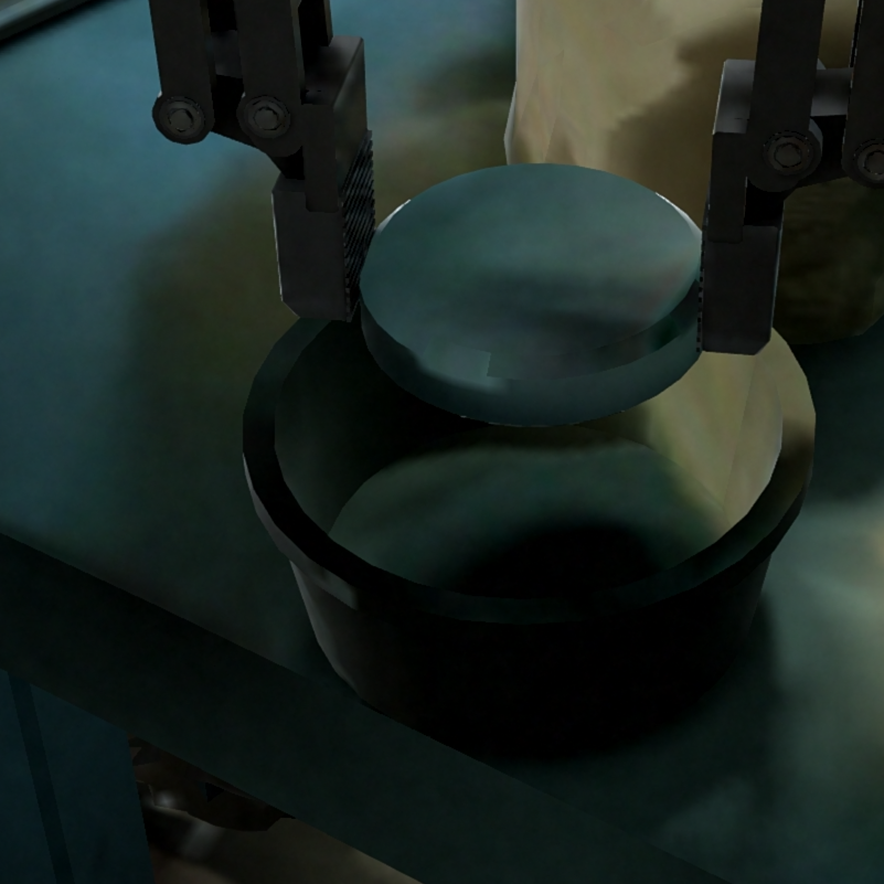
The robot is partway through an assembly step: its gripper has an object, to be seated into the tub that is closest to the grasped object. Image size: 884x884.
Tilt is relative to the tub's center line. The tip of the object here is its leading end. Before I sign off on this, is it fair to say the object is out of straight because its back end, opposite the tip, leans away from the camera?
Yes
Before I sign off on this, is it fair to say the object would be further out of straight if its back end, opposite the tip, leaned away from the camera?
Yes
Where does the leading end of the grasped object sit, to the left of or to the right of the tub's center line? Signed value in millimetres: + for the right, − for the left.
1.6
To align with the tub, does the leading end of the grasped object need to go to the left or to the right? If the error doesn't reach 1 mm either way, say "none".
Left
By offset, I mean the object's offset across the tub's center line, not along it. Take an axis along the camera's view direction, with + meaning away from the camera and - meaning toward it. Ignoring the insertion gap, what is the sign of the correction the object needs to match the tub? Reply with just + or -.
-
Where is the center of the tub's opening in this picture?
(525, 413)
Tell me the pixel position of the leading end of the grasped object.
(536, 324)
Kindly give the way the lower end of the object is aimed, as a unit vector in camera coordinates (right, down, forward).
[0.05, 0.78, 0.62]
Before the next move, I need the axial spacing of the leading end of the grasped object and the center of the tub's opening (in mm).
8.2
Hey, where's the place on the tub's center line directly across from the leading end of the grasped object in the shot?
(524, 364)
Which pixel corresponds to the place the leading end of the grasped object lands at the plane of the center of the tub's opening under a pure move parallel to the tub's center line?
(537, 373)
